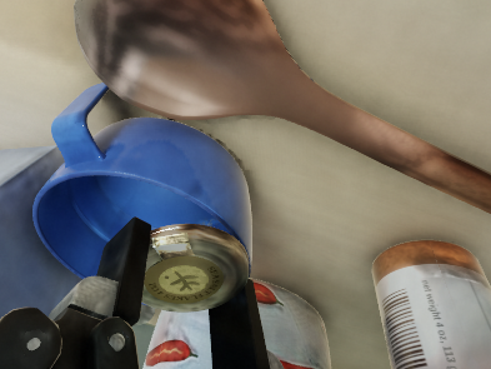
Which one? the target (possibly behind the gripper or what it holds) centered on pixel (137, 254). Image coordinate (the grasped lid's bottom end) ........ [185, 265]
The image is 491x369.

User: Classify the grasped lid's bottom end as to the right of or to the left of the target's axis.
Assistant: Right
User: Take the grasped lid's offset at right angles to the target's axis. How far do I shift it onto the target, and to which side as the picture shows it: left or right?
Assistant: 21.2 mm to the left
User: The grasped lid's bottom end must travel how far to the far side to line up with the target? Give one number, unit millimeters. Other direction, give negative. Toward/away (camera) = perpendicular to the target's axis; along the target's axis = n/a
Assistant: 29.0
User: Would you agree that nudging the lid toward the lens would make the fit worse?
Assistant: Yes
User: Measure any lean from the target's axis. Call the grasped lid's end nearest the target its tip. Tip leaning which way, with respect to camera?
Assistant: Away from the camera.
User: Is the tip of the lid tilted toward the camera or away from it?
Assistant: away
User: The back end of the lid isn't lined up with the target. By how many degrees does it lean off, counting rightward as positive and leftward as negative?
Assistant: +12°
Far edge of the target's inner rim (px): [127, 299]
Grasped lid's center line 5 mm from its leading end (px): [185, 277]
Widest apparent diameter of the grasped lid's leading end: 126 px
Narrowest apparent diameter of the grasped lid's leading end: 77 px
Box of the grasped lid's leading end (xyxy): [122, 222, 248, 300]
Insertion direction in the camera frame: [0.21, -0.63, 0.75]
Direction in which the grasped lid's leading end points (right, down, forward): [-0.03, -0.58, 0.81]
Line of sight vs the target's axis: 61°
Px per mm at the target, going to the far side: 1.1
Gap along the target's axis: 14.4 mm
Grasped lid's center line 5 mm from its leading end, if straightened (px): [182, 277]
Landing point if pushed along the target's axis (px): [193, 235]
